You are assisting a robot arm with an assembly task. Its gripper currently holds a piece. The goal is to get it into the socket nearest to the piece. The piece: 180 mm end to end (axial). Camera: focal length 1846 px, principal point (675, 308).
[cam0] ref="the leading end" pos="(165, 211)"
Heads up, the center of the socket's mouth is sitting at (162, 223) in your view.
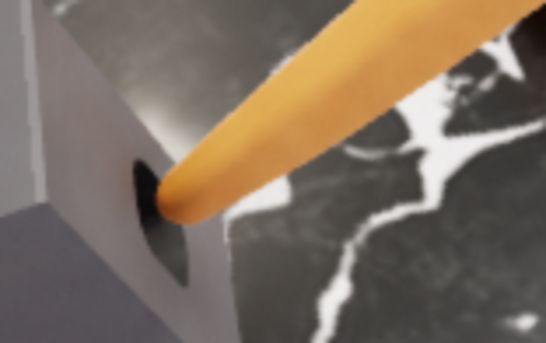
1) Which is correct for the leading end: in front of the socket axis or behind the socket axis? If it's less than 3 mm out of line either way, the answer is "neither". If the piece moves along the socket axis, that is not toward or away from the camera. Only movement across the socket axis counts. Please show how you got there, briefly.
Leading end at (165, 211), socket at (162, 223)
Gap along the axis ≈ 0.9 mm
Pushed straight in, it lands at (153, 216)
Its miss has a component of 5.5 px toward the viewer
Scale that way ≈ 4.14 px/mm
Offset = 5.5 / 4.14 = 1.3 mm
Answer: neither

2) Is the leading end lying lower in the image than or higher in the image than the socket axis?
Higher

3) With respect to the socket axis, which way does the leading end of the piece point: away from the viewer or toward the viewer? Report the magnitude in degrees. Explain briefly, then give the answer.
If it were straight, the piece would be seen about 73° from end-on
It's seen about 55° from end-on
Its rear end leans 73 - 55 = 18° toward the viewer, so its leading end points away from the viewer
Answer: Away, 18°

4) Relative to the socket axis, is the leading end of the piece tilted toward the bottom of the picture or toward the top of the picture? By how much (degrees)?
Down, 15°
